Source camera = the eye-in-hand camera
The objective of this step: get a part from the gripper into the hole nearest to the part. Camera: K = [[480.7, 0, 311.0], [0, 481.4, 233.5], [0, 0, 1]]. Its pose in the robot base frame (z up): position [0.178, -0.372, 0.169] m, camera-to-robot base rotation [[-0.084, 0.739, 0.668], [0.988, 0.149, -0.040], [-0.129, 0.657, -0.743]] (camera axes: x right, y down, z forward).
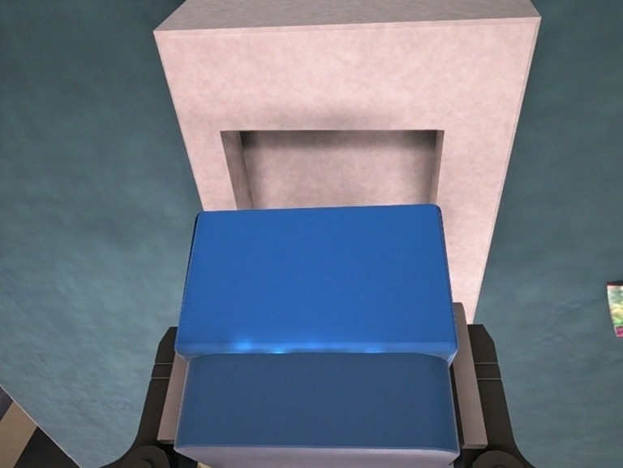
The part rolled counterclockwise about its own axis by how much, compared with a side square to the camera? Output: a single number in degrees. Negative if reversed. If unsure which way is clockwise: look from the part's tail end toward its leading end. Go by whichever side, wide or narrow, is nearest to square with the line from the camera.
+4.4
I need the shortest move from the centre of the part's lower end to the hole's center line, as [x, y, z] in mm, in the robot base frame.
[0.1, 0.6, 0.0]
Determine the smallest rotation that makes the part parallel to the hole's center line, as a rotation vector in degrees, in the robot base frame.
[7, -16, 0]
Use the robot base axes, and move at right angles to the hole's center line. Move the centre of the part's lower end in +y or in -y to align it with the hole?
+y
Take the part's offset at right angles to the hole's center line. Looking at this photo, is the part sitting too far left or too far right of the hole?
It's sitting too far left.
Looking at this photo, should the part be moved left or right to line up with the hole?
It should be moved right.
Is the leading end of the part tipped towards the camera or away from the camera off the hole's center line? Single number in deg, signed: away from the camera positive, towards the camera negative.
-15.9
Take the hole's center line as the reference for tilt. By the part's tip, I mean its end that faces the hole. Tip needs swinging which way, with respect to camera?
Away from the camera.
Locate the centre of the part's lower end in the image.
(324, 265)
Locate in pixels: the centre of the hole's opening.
(333, 217)
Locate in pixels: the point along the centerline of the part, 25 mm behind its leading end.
(323, 343)
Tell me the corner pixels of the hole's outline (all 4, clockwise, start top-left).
(219, 130), (444, 129), (426, 289), (253, 281)
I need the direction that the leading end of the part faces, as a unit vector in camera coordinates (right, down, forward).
[0.03, -0.85, 0.53]
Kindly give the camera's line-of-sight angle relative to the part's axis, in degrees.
61.6
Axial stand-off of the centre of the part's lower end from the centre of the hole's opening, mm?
23.7 mm
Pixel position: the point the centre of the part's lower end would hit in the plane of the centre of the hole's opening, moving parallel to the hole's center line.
(331, 217)
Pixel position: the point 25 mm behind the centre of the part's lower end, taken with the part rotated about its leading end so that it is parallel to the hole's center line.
(314, 330)
